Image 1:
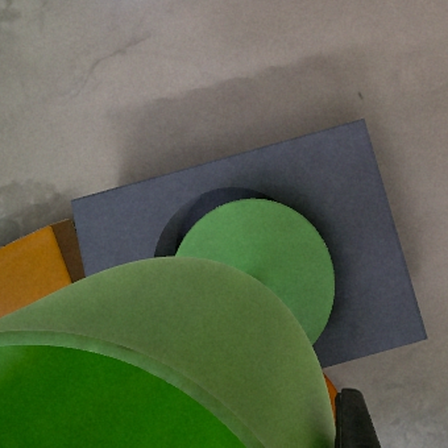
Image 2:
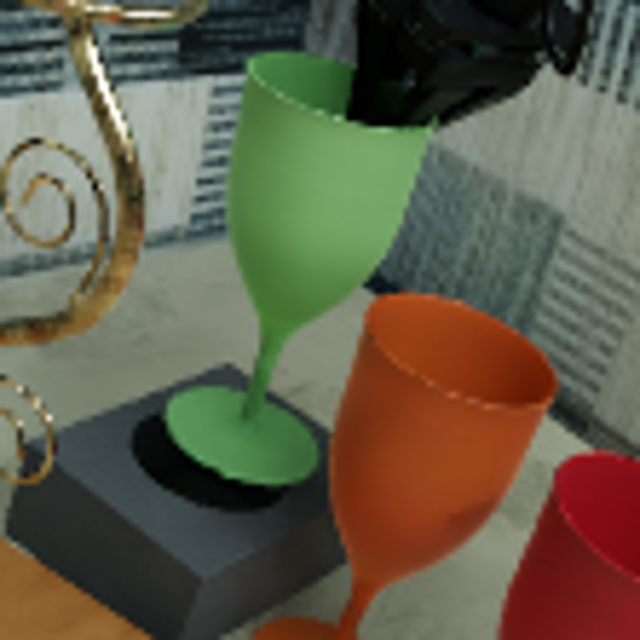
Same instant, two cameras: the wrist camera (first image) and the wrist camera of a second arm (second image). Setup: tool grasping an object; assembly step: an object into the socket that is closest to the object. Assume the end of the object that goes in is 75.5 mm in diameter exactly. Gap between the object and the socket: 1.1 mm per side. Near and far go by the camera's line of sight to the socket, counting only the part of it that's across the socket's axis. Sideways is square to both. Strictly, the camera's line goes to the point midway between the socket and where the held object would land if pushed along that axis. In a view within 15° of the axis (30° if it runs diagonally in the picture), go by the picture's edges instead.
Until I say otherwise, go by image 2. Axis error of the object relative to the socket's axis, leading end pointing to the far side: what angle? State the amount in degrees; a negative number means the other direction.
-0.7
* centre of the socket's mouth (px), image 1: (231, 268)
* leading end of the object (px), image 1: (252, 283)
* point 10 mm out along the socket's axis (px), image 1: (226, 274)
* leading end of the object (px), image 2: (241, 436)
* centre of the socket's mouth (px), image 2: (209, 459)
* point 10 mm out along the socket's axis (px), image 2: (216, 441)
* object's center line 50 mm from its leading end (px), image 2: (272, 340)
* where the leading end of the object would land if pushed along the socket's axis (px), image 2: (234, 459)
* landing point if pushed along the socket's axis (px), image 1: (257, 275)
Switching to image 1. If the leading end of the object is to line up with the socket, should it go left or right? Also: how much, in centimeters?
left, 1.3 cm
